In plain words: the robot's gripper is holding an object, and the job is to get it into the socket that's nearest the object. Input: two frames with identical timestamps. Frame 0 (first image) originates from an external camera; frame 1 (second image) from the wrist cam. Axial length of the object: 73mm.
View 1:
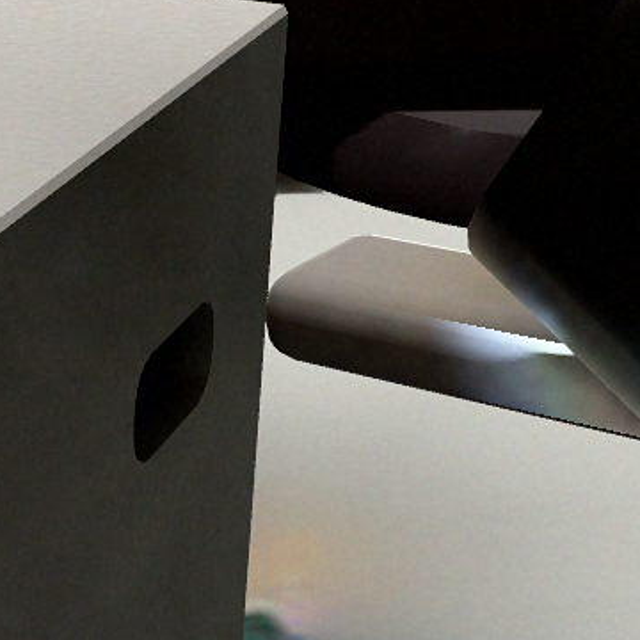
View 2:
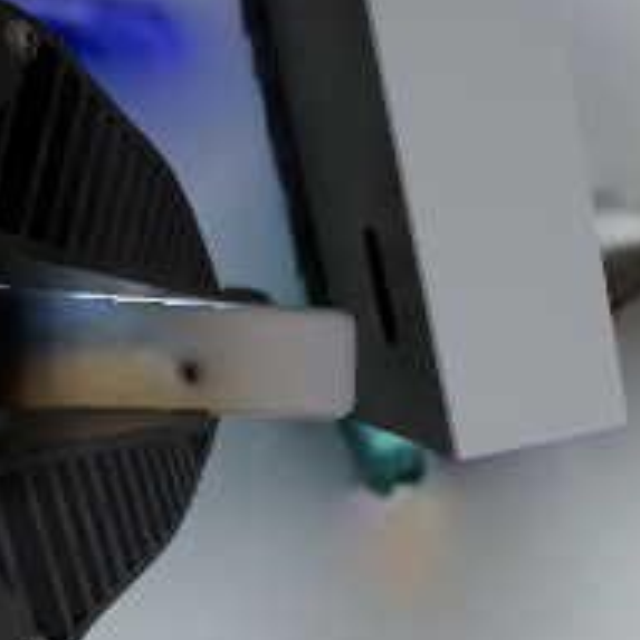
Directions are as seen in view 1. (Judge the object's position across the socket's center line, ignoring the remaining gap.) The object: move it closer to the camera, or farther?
Closer

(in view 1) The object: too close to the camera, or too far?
Too far

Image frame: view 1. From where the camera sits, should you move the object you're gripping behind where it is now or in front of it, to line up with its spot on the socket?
In front

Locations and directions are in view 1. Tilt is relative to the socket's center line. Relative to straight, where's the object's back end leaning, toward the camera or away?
It's leaning toward the camera.

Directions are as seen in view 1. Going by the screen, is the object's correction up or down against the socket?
The correction is down on the screen.

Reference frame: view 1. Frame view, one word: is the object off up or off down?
up
